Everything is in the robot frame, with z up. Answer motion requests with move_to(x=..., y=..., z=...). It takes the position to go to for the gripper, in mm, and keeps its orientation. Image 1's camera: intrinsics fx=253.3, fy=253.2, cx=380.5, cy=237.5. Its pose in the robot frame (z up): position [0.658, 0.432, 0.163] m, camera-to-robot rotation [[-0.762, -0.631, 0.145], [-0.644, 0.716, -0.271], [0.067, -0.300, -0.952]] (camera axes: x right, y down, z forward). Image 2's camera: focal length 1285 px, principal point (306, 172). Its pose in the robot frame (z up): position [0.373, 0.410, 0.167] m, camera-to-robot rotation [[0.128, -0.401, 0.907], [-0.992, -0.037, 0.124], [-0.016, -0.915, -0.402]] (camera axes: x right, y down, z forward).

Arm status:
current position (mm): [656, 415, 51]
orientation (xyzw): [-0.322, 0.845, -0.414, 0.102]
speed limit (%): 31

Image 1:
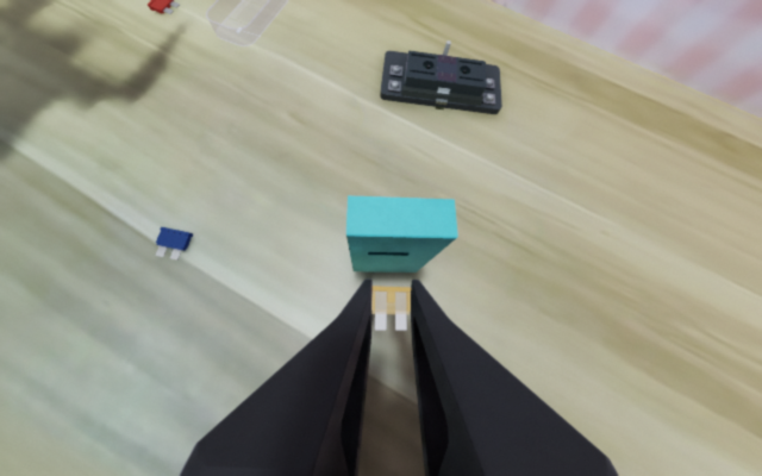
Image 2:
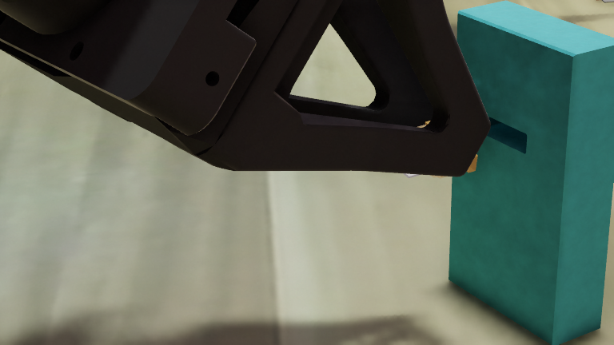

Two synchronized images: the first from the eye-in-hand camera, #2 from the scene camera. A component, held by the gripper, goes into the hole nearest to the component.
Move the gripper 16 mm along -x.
move_to(x=640, y=415, z=51)
